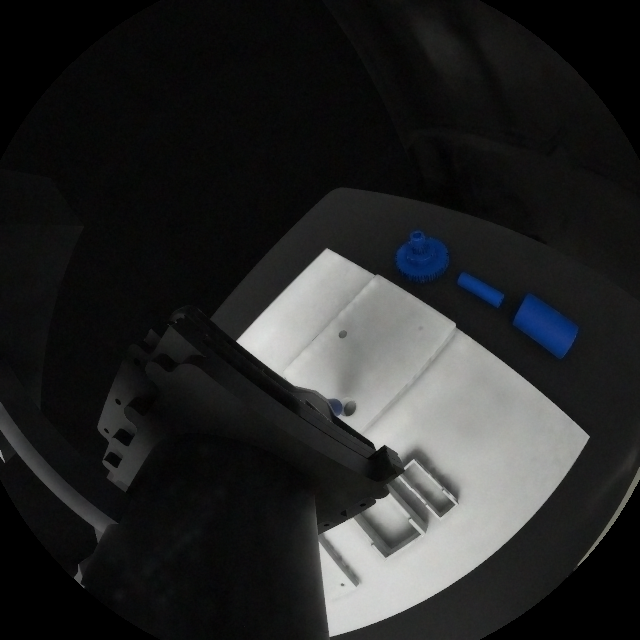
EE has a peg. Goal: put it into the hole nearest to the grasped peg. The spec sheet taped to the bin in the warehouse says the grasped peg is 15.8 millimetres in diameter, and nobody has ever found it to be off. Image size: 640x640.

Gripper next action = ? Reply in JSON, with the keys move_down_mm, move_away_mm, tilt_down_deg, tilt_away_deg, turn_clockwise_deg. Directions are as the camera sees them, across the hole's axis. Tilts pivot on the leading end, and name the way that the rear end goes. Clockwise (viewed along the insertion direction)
{"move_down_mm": -5.1, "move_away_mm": -1.9, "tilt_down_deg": -12, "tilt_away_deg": 7, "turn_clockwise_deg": 0}
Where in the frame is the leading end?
(333, 407)
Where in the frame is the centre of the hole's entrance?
(347, 406)
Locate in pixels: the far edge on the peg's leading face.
(325, 404)
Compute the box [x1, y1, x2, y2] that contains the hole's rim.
[338, 397, 356, 416]
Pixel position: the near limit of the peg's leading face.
(342, 411)
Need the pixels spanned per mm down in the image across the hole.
1.1
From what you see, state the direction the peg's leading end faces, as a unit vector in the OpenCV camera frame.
[0.44, 0.26, 0.86]
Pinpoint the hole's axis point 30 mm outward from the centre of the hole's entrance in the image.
(332, 400)
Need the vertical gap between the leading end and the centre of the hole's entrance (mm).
19.7 mm
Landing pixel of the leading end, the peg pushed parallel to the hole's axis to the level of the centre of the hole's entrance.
(342, 411)
